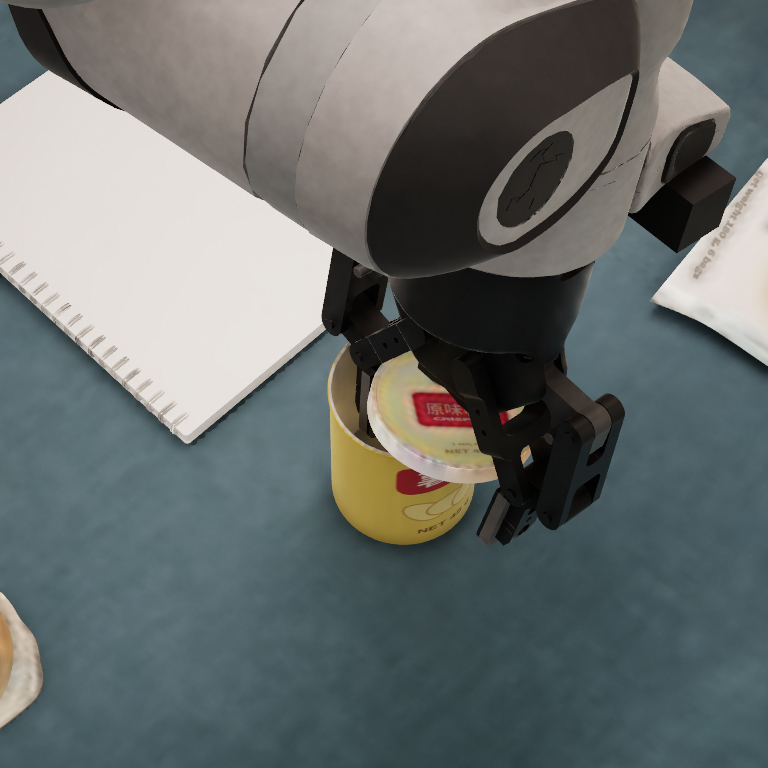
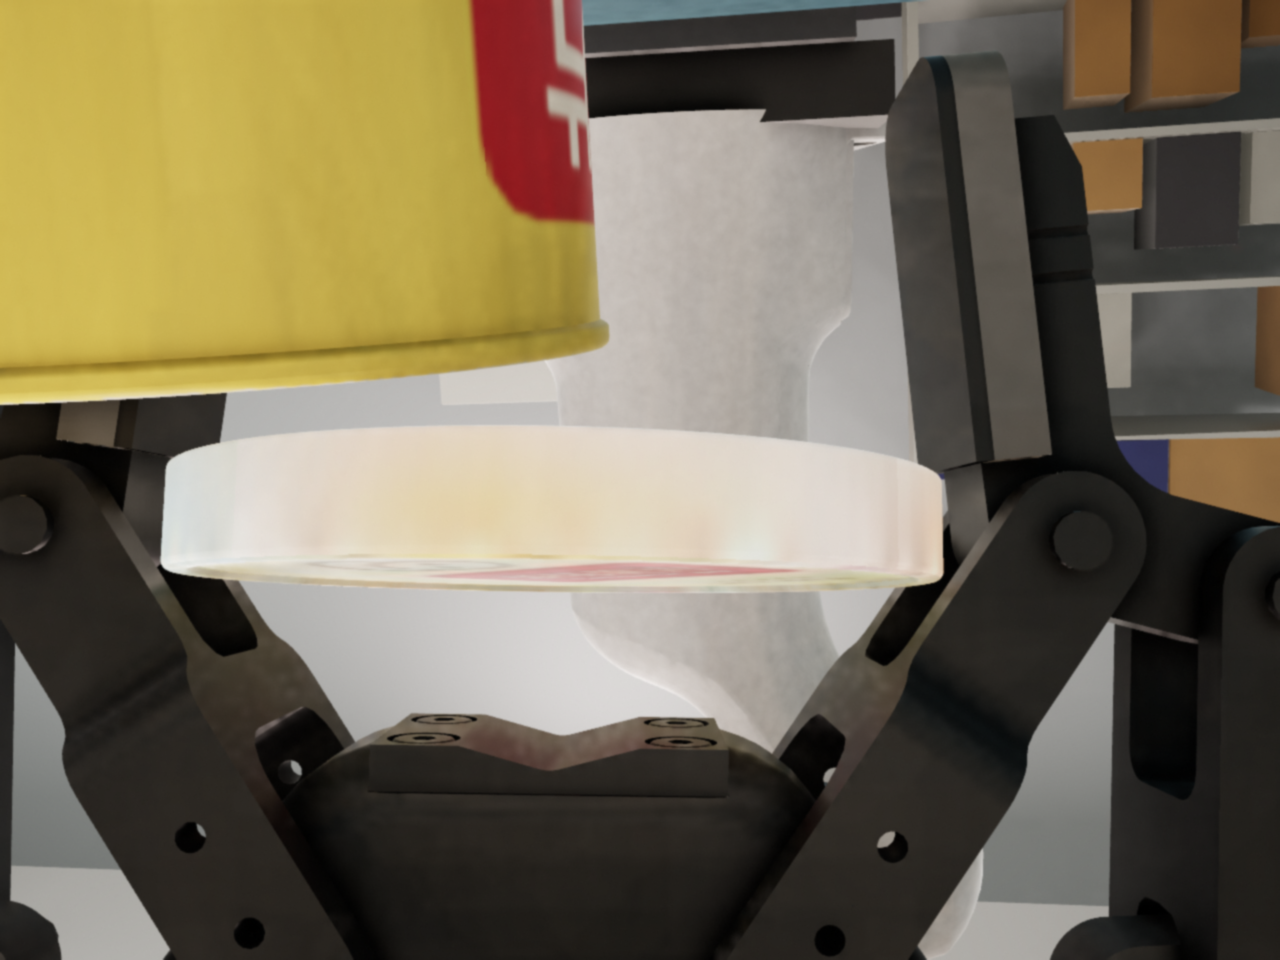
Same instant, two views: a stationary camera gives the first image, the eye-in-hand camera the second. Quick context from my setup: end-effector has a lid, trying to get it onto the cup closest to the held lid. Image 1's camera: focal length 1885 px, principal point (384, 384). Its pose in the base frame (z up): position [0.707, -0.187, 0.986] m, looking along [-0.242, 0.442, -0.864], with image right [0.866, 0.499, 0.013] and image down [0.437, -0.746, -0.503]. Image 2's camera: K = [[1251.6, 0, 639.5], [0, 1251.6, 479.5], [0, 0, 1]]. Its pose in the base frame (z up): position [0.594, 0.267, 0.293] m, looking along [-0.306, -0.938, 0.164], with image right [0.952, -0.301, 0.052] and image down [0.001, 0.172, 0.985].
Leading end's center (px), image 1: (452, 417)
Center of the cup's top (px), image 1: (407, 387)
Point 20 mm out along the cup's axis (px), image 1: (408, 363)
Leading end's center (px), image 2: (561, 486)
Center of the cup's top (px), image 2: (249, 364)
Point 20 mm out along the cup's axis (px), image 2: (270, 574)
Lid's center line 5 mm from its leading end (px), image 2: (560, 538)
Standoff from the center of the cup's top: 13.2 mm
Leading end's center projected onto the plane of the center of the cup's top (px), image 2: (552, 347)
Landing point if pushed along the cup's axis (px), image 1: (450, 433)
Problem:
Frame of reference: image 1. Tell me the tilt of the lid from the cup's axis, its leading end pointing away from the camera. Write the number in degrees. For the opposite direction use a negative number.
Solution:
-15
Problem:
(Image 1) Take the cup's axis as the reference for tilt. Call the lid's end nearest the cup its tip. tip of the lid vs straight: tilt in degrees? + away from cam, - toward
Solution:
-15°
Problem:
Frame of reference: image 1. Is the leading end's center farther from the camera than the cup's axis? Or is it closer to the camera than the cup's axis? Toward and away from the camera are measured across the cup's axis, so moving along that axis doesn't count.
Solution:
Closer
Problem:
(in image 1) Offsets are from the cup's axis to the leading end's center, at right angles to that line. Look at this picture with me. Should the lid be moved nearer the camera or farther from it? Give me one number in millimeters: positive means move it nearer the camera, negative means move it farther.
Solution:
-20.4 mm
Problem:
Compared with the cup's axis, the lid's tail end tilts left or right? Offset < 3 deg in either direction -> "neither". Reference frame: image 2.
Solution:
Left
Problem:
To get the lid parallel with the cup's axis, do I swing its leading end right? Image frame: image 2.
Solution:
No
